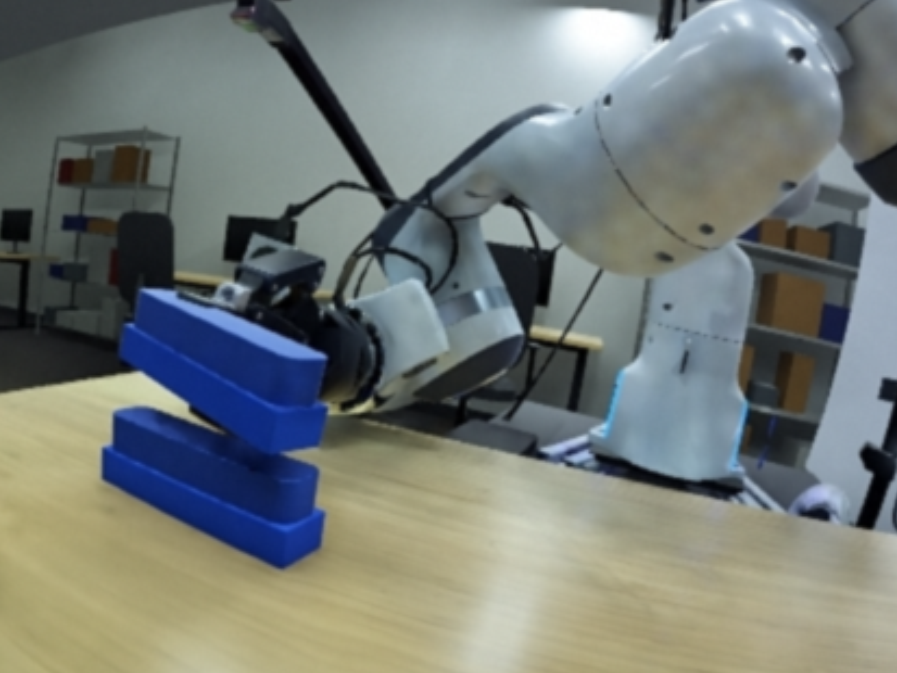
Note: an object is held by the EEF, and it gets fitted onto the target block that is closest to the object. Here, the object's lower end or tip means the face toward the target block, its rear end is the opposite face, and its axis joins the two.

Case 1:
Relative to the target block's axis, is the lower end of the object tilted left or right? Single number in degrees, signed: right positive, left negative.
-5.7
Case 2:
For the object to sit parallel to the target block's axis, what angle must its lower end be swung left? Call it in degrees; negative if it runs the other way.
-5.7
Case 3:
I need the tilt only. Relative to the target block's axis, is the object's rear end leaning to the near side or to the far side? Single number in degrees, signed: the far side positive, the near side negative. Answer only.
-4.3
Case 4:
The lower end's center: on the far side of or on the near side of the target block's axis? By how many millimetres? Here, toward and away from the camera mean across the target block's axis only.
Unclear from this view: somewhere between 3.0 mm to the far side and 18.0 mm to the far side. I'd look again from closer, or from another side.
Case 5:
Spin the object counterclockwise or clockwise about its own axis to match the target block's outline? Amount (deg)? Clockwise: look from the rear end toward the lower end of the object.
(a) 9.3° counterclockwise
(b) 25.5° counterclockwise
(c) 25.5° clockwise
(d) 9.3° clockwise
a
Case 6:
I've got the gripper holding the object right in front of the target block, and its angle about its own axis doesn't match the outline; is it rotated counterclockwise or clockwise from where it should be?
It's rotated 9.3° clockwise from where it should be.
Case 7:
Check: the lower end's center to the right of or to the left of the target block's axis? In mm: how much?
left, 1.2 mm
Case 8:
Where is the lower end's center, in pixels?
(206, 396)
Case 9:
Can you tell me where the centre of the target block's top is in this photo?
(205, 438)
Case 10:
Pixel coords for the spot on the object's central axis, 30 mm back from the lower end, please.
(217, 337)
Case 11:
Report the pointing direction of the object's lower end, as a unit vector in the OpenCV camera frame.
[-0.24, 0.94, 0.23]
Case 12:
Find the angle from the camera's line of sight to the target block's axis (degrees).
72.0°
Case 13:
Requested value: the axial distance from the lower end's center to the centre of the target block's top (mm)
19.2 mm
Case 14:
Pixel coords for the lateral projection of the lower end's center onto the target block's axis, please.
(208, 400)
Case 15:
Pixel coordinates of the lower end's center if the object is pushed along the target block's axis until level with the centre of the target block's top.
(203, 434)
